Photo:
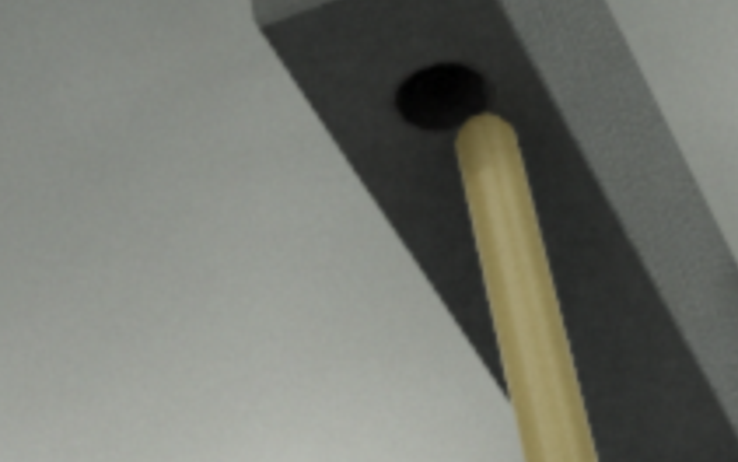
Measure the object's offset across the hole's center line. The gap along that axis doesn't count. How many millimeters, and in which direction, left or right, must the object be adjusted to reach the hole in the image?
2.2 mm, left
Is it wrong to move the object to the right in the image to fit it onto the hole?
Yes
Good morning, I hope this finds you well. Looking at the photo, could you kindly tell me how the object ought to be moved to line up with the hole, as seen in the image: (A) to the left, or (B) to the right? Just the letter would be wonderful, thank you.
A
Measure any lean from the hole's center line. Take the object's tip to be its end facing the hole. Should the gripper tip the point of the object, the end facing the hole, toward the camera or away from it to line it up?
Away from it
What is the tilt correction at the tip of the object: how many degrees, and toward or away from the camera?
8° away from the camera
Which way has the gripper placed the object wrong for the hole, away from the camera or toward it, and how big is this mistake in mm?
Away from the camera, 1.6 mm.
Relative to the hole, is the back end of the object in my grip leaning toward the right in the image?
Yes
